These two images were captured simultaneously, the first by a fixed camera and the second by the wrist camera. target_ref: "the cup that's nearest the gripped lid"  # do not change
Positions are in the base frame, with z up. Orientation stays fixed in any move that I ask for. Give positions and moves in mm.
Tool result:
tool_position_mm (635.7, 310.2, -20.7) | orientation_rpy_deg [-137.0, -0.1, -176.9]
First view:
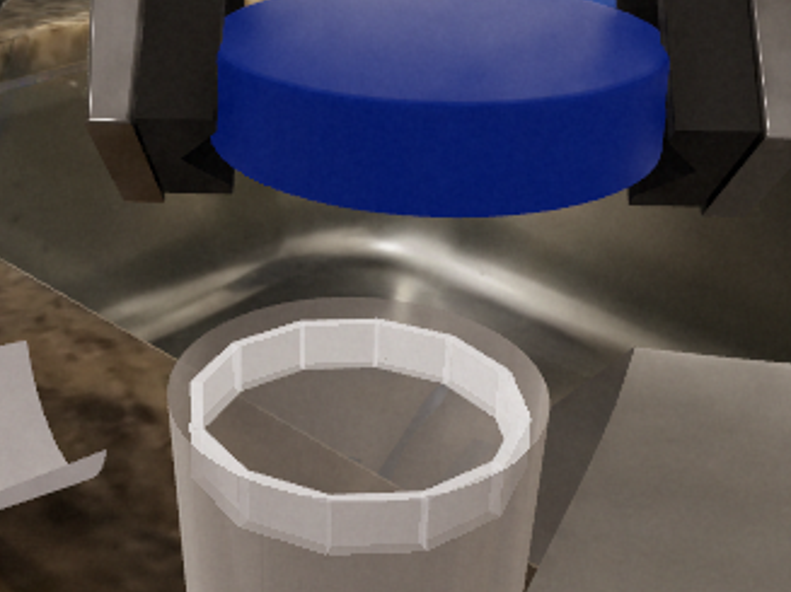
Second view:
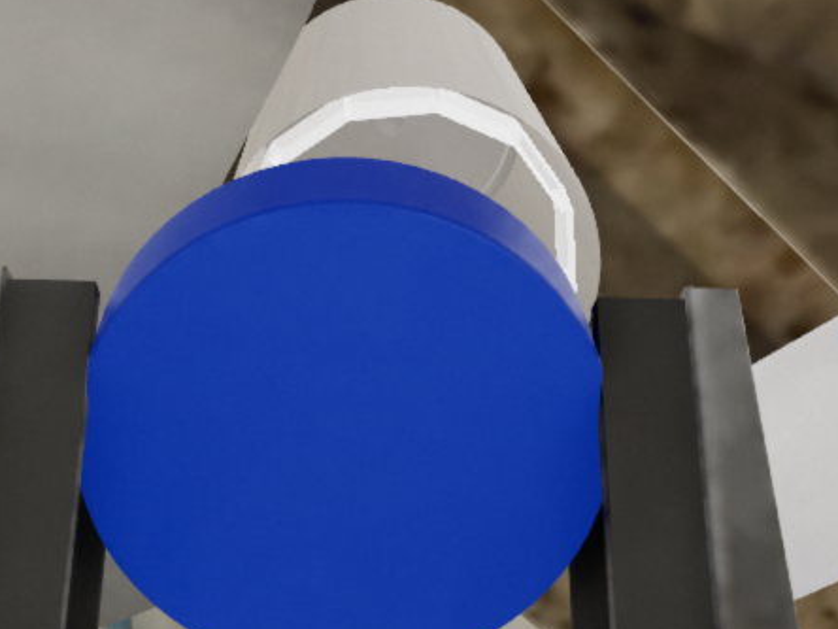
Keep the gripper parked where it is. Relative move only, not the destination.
(0.0, 0.0, 0.0)
